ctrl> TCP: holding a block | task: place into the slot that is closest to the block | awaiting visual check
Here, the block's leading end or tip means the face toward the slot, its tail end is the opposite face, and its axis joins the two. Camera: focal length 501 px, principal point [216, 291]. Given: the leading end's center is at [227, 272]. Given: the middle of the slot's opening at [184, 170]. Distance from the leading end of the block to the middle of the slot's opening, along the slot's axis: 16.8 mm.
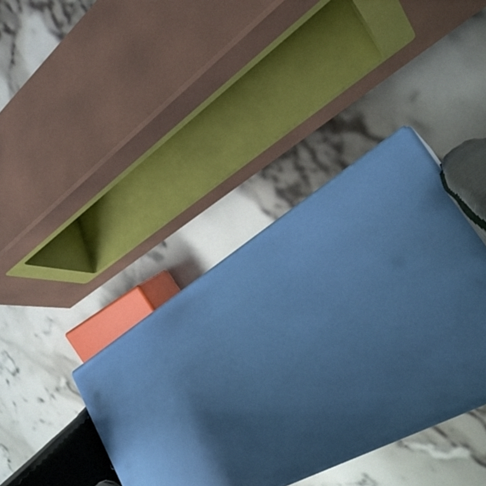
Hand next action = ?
Tilt the block's tail end 7° to the left and 7° nearer to the camera, pivoting on its leading end. Move the block 2.0 mm nearer to the camera. Then guide it straight in.
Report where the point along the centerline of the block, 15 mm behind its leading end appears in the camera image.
[279, 365]
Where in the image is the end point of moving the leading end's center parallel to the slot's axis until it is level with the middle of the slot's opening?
[189, 176]
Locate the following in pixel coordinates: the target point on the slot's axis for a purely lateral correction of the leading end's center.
[224, 268]
